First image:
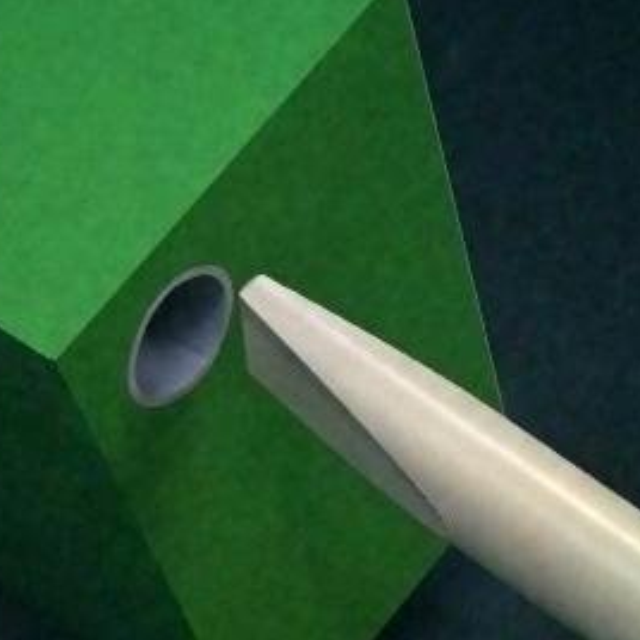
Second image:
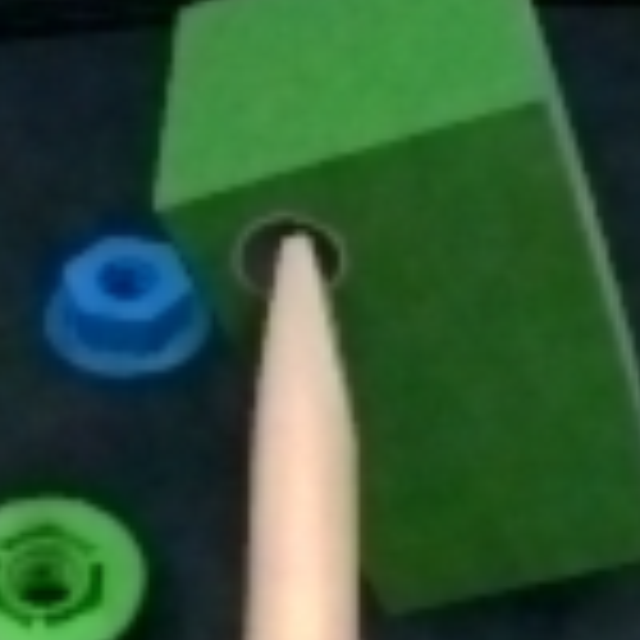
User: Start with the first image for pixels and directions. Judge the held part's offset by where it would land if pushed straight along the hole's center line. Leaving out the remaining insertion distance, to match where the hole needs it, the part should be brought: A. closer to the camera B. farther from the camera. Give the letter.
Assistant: B
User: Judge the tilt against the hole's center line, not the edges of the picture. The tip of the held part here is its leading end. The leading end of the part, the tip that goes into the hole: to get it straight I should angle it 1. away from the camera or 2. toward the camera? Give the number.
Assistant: 1
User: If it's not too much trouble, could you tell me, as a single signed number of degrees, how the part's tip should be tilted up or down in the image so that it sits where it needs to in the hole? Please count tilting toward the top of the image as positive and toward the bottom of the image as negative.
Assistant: -4°
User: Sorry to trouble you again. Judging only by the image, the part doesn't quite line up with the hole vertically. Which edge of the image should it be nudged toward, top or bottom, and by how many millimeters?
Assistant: Bottom, 4.8 mm
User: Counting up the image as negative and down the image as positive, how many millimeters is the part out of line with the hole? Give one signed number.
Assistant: -4.8 mm
